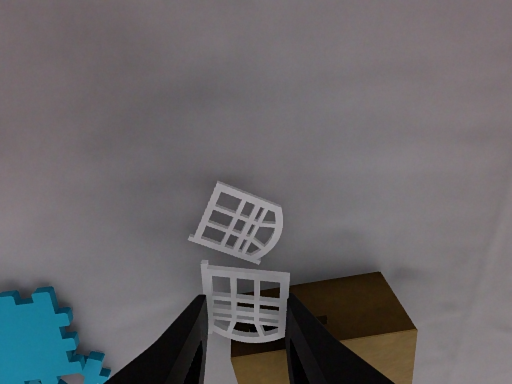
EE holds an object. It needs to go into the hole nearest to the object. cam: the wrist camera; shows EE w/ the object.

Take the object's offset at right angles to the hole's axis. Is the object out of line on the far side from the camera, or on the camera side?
On the camera side, 4.4 mm.

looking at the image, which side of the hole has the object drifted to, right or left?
left

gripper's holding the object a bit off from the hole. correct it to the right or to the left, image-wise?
to the right

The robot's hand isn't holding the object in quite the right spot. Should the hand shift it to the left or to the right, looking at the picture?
It should shift it to the right.

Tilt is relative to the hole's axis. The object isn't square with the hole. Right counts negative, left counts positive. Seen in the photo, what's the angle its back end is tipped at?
-10°

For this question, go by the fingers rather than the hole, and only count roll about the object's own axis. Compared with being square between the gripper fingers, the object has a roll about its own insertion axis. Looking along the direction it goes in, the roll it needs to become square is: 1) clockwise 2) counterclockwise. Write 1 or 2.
2

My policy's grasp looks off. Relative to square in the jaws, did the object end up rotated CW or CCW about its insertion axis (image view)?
CW

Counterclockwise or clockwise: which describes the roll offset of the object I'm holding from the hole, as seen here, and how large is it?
Clockwise, 11°.

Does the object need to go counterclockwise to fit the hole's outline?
Yes
